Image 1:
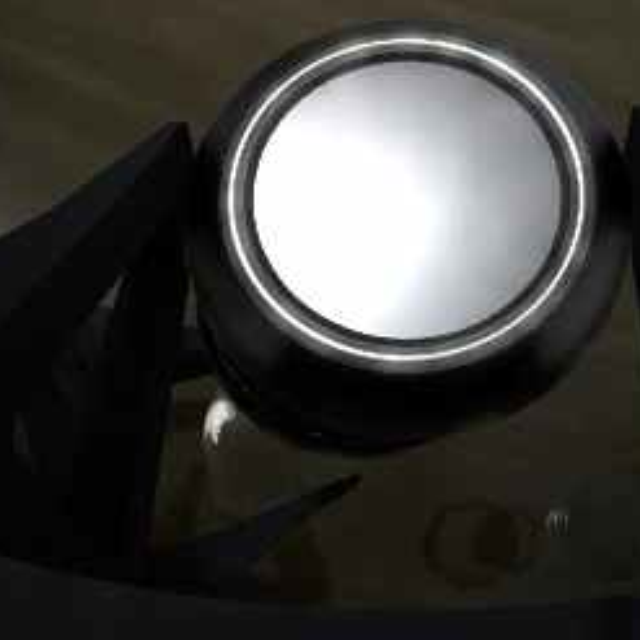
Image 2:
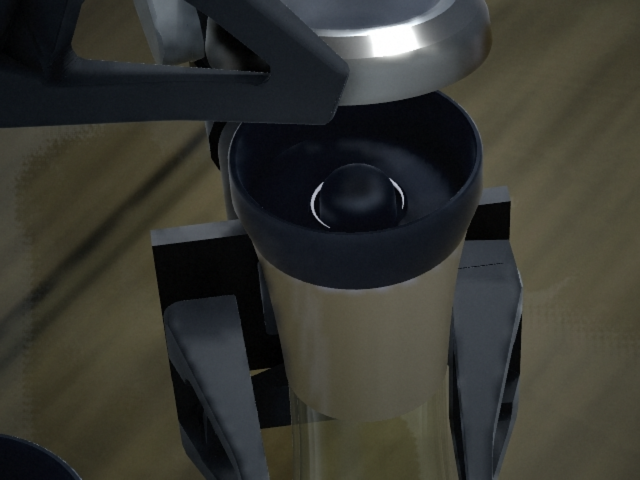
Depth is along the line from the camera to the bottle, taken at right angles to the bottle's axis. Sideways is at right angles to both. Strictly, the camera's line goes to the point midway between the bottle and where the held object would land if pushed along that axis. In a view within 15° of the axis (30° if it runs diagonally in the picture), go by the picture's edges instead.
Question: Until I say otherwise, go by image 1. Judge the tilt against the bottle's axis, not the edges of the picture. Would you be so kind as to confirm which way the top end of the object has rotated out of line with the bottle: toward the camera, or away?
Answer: Toward
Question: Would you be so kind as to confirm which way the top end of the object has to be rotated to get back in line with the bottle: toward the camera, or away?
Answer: Away
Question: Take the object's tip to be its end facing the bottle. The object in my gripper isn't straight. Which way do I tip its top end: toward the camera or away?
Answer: Away from the camera.
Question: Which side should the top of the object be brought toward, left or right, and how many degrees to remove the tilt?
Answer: Right, 10°
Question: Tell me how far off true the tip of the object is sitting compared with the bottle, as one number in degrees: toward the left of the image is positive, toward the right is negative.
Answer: -10°
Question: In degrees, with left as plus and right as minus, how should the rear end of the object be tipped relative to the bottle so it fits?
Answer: -10°
